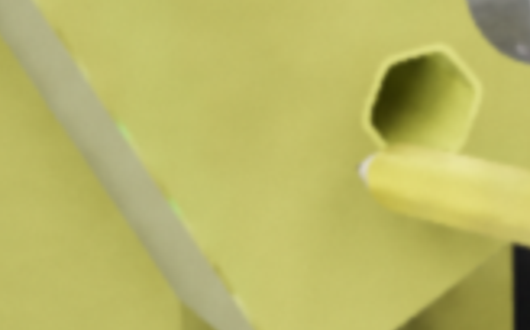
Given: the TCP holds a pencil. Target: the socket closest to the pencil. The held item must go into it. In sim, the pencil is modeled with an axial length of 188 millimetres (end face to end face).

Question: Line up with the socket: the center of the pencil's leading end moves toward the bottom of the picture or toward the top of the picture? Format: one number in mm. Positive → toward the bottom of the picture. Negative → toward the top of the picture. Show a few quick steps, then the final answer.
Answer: Leading end at (358, 167), socket at (422, 105)
Gap along the axis ≈ 0.3 mm
Pushed straight in, it lands at (357, 166)
Its miss has a component of 53.2 px toward the bottom of the picture
Scale that way ≈ 8.94 px/mm
Offset = 53.2 / 8.94 = 6.0 mm
Answer: -6.0

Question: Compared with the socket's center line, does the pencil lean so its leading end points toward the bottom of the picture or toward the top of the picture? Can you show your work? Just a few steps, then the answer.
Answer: Leading end at (358, 167)
30 mm back along its center line: (456, 190)
If it were straight, that would be at (467, 243)
The difference has a component of 52.5 px toward the top of the picture
At about 9.37 px/mm, that's 52.5 / 9.37 = 5.6 mm
Its tail end leans asin(5.6 / 30) = 11° that way, so its leading end points toward the bottom of the picture
Answer: down

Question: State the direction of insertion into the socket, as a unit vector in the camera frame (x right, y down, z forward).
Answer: [-0.42, -0.30, 0.86]

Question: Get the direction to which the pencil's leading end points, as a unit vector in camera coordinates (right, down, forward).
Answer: [-0.38, -0.12, 0.92]

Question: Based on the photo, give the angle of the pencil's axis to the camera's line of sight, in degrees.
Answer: 20
